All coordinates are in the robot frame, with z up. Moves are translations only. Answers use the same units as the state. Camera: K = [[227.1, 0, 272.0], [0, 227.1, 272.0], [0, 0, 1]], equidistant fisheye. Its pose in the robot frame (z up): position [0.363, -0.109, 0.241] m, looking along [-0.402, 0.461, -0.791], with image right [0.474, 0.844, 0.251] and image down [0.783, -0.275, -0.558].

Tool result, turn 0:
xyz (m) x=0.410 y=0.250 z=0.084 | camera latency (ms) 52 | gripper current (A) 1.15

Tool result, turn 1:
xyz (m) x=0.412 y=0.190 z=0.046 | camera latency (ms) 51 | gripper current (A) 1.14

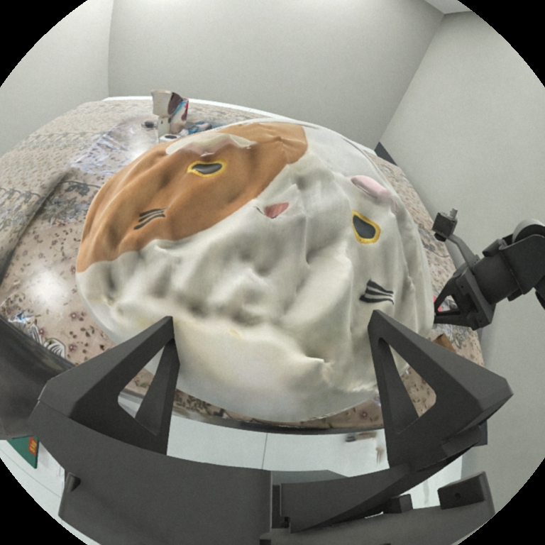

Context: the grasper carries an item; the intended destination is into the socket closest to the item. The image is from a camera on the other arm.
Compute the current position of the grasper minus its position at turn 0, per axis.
x=0.002 y=-0.060 z=-0.038
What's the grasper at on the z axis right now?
0.046 m
